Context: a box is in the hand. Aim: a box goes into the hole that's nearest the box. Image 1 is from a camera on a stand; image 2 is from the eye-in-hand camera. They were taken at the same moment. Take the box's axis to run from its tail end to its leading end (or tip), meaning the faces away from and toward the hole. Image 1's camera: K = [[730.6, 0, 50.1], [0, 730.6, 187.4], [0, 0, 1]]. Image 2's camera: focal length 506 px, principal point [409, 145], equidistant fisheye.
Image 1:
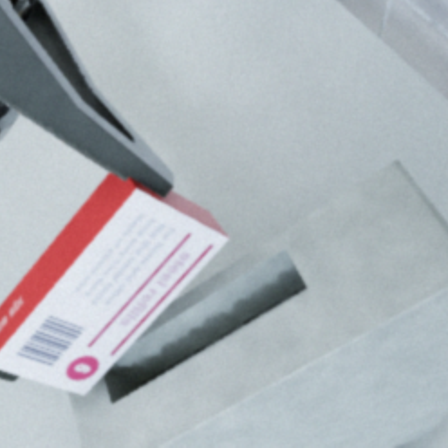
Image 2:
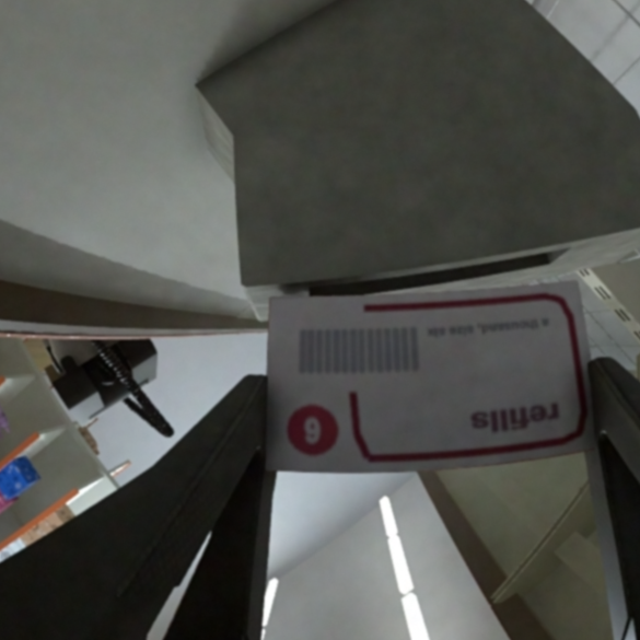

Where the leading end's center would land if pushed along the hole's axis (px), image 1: [159, 314]
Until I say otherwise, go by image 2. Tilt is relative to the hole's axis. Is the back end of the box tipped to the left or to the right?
left
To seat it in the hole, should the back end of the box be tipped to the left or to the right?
right
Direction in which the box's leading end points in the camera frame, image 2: [-0.05, -0.83, 0.55]
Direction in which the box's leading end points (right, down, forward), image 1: [0.76, 0.37, 0.53]
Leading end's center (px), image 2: [425, 300]
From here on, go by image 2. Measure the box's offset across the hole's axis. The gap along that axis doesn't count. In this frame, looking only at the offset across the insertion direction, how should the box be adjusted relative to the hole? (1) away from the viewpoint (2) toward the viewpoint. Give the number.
1
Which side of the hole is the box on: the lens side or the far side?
the lens side
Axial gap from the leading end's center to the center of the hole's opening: 7 mm
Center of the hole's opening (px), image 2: [444, 276]
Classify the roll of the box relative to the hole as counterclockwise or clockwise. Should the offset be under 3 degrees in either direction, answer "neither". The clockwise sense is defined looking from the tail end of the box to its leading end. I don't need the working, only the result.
Counterclockwise
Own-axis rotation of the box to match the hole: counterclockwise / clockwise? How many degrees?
Clockwise, 10 degrees
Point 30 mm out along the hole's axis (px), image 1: [135, 292]
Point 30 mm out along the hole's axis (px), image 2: [472, 395]
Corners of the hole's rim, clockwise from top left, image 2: [308, 287], [572, 247], [549, 264], [308, 301]
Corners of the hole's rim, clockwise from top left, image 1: [100, 364], [285, 248], [307, 288], [111, 404]
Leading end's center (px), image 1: [145, 305]
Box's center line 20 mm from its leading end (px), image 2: [430, 391]
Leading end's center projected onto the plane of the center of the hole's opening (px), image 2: [418, 269]
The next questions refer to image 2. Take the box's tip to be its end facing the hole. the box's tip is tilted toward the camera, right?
no
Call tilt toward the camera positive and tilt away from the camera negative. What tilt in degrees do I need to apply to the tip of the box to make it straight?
+5°
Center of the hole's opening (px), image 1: [195, 329]
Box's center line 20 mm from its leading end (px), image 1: [95, 285]
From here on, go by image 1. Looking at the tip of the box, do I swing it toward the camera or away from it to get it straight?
Away
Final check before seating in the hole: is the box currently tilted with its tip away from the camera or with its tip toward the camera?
It is tilted with its tip 7° toward the camera.
